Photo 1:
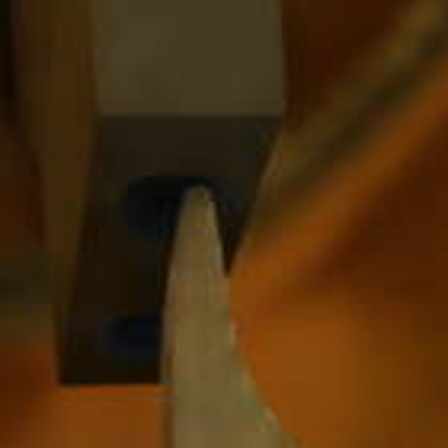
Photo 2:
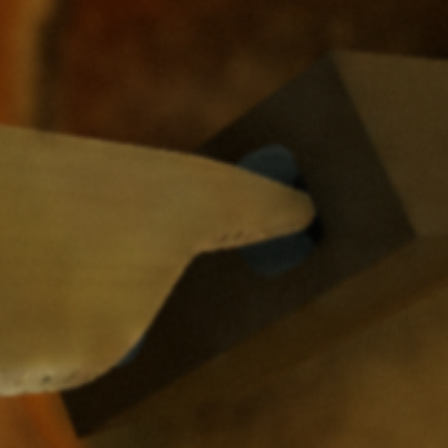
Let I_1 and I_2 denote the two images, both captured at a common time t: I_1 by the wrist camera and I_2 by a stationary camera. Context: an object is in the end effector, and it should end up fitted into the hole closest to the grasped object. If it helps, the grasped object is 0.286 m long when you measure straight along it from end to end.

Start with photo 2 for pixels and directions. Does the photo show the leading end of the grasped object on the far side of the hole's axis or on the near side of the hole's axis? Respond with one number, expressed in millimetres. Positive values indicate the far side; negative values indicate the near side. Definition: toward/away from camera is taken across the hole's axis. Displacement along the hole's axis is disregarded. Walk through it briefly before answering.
Photo 2: leading end at (298, 214), hole at (269, 210)
Photo 1: leading end at (196, 197), hole at (169, 209)
Let g be the gap along the axis, d the offset away from photo 2's camera, and s the offset downward in photo 2
s ≈ 0.8 mm
In photo 2 it looks -3.2 mm out along the axis: 0.59 g + 0.81 d = -3.2
In photo 1 it looks -0.8 mm out along the axis: 0.84 g + 0.45 d + 0.32 s = -0.8
Solving: g = 1.4 mm, d = -5.0 mm
So: -5.0

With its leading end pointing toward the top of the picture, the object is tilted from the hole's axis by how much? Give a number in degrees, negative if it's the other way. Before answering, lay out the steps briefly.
Leading end at (298, 214)
30 mm back along its center line: (121, 201)
If it were straight, that would be at (114, 232)
The difference has a component of 30.3 px toward the top of the picture
At about 10.81 px/mm, that's 30.3 / 10.81 = 2.8 mm
Its tail end leans asin(2.8 / 30) = 5° that way, so its leading end points toward the bottom of the picture
So: -5

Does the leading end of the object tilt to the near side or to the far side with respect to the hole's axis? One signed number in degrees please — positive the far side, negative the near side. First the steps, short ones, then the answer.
If it were straight, the object would be seen about 35° from end-on
It's seen about 33° from end-on
Its tail end leans 35 - 33 = 2° to the near side, so its leading end points to the far side
So: 2
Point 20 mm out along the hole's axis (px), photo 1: (179, 364)
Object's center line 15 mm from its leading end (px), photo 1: (196, 311)
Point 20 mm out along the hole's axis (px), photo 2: (155, 220)
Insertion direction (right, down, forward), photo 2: [0.56, -0.01, 0.83]
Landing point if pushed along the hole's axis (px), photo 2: (305, 213)
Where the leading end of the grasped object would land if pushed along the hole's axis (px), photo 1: (195, 185)

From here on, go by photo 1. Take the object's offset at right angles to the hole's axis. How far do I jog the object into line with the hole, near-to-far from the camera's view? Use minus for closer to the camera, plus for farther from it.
+3.5 mm
